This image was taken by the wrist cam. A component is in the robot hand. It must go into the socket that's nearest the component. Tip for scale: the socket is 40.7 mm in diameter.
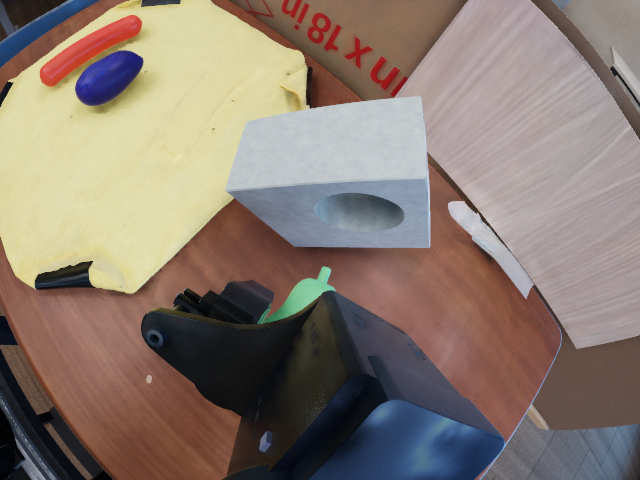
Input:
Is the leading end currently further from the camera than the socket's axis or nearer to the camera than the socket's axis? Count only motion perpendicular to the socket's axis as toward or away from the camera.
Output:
Further
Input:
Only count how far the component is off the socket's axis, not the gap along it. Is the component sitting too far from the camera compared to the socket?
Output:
Yes
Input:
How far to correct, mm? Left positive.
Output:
-11.4 mm
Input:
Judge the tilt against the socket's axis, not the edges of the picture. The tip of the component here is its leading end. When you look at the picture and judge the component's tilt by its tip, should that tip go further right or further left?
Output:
The tip should go further left.
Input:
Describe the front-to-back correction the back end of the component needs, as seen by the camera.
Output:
Leaning toward the camera
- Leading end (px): (327,267)
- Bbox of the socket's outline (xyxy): [314, 192, 404, 231]
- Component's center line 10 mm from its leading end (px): (318,289)
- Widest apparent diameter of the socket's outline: 90 px
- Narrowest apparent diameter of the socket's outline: 38 px
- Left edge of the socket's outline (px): (313,210)
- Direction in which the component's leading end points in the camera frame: [0.37, -0.91, 0.20]
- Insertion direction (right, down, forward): [0.13, -0.94, 0.32]
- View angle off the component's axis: 83°
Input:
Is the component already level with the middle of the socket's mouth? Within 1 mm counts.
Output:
No
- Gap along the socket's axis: 24.4 mm
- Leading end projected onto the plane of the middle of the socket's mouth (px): (333,216)
